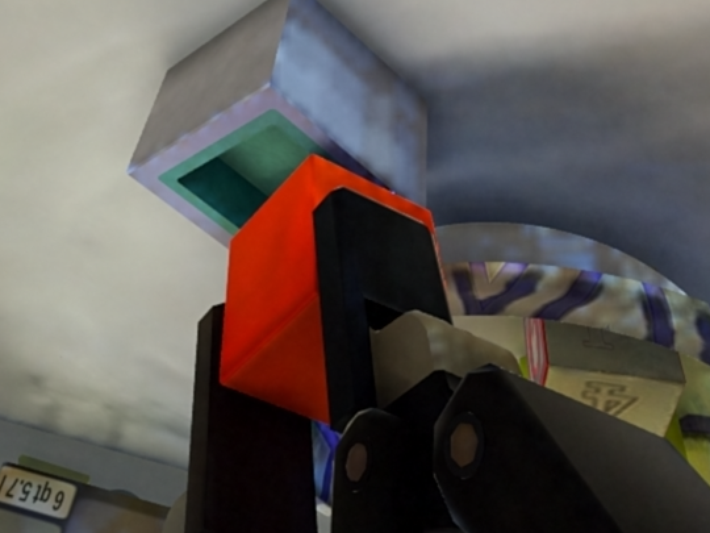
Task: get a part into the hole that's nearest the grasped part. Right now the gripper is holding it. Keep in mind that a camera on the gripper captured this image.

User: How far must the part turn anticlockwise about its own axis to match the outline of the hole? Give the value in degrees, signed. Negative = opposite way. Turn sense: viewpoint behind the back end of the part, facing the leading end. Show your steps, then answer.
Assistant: Across its leading end, its midline runs from (268, 196) to (386, 251)
Matched to the hole, that would run from (277, 188) to (376, 259)
So it's rolled about 12° anticlockwise
So: -12

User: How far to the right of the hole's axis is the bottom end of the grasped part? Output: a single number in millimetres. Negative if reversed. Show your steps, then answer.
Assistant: Leading end at (328, 225), hole at (273, 193)
Gap along the axis ≈ 6.3 mm
Pushed straight in, it lands at (332, 199)
Its miss has a component of 58.9 px to the right
Scale that way ≈ 4.78 px/mm
Offset = 58.9 / 4.78 = 12.3 mm
So: 12.3

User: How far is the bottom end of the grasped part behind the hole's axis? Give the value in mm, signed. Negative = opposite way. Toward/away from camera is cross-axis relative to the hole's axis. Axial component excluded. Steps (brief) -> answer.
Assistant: Leading end at (328, 225), hole at (273, 193)
Gap along the axis ≈ 6.3 mm
Pushed straight in, it lands at (332, 199)
Its miss has a component of 5.9 px toward the viewer
Scale that way ≈ 3.03 px/mm
Offset = 5.9 / 3.03 = 1.9 mm
So: -1.9
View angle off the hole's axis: 53°
